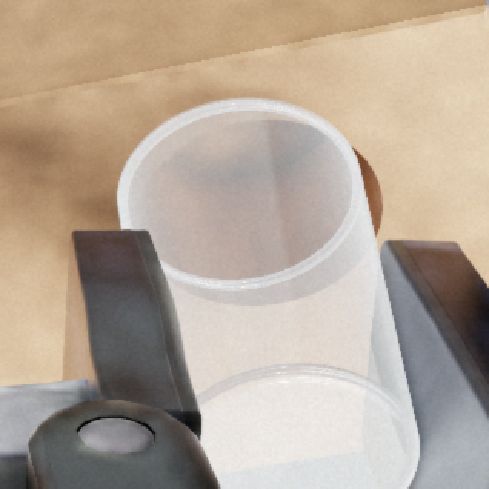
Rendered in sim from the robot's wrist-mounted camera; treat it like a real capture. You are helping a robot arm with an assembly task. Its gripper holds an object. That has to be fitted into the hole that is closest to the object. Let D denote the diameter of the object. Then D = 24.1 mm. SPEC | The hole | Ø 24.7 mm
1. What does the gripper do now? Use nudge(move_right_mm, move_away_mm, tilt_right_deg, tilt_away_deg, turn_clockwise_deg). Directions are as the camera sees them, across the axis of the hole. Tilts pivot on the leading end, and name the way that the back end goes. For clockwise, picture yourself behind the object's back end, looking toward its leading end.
nudge(1.6, 5.1, -1, 0, 0)
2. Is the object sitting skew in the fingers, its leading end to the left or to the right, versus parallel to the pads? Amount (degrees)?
0°
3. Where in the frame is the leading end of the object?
(239, 194)
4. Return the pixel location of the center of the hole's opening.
(259, 216)
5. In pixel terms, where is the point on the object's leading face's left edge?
(118, 214)
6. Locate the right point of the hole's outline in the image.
(382, 197)
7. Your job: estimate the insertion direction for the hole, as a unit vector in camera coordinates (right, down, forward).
[0.00, -0.53, 0.85]
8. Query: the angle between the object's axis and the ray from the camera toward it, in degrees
41°
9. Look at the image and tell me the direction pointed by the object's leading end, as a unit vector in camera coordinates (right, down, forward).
[-0.01, -0.53, 0.85]
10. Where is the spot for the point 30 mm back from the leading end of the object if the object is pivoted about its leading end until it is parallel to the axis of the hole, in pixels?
(277, 428)
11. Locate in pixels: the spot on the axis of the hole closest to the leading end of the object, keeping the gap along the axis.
(262, 230)
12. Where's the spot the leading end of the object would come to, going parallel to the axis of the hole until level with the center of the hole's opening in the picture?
(236, 180)
